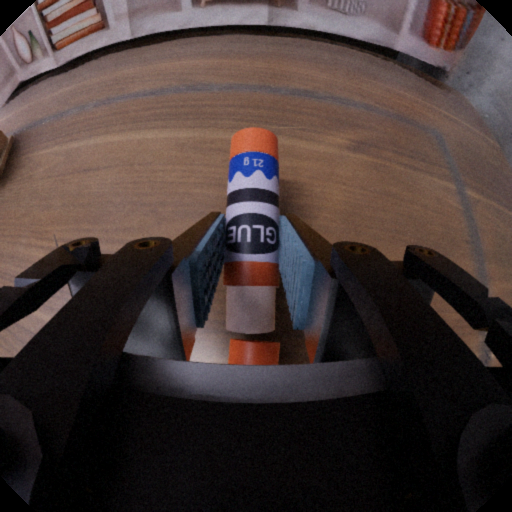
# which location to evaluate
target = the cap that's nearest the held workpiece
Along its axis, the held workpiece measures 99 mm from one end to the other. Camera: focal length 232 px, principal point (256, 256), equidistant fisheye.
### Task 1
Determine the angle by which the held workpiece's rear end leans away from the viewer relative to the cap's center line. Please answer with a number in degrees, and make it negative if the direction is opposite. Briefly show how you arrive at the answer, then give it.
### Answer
If it were straight, the held workpiece would be seen about 91° from end-on
It's seen about 79° from end-on
Its rear end leans 91 - 79 = 12° toward the viewer, so its leading end points away from the viewer
So: -12
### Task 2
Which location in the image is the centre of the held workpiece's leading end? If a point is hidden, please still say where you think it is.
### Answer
(250, 328)
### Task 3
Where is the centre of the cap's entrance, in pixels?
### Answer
(255, 341)
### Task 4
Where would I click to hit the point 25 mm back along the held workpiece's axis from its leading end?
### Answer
(251, 276)
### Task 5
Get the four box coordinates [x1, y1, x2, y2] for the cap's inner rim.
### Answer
[233, 338, 277, 343]
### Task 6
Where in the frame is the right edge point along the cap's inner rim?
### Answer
(277, 342)
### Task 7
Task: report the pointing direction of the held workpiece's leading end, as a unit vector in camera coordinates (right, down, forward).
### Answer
[-0.02, 0.99, -0.13]
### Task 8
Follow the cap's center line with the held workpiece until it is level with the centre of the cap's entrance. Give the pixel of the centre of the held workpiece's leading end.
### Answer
(249, 341)
